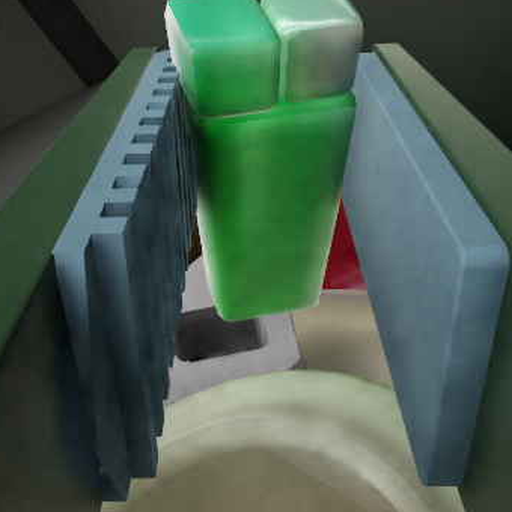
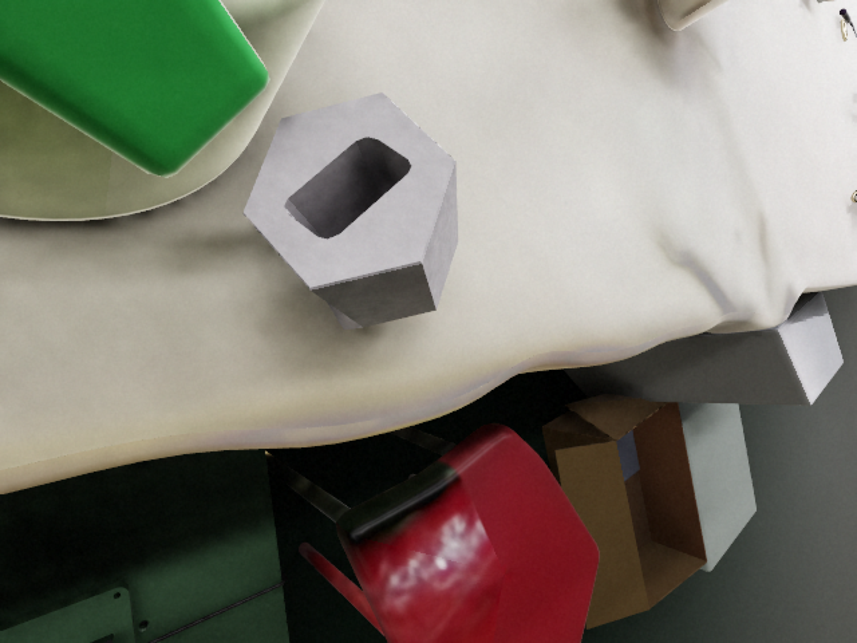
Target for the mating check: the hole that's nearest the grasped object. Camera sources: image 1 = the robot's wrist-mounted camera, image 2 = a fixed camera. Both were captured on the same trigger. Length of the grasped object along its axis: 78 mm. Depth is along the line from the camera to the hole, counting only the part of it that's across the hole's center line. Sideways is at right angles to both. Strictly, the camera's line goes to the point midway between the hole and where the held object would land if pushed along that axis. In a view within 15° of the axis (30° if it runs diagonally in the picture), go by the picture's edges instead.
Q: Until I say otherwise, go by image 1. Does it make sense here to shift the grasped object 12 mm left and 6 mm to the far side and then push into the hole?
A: No. Swing the grasped object's tail end 4 degrees left, pivoting on its leading end. Then make that move, and push it straight in.
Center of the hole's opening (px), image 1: (216, 331)
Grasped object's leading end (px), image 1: (262, 297)
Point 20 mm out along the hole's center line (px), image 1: (206, 300)
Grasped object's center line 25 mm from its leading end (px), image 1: (266, 241)
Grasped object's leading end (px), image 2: (201, 118)
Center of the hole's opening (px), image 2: (347, 186)
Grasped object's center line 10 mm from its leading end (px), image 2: (142, 63)
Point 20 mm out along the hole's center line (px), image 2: (312, 122)
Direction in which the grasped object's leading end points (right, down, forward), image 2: [0.15, 0.15, 0.98]
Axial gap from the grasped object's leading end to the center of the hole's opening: 28 mm
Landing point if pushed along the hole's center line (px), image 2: (285, 208)
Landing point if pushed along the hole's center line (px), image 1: (268, 341)
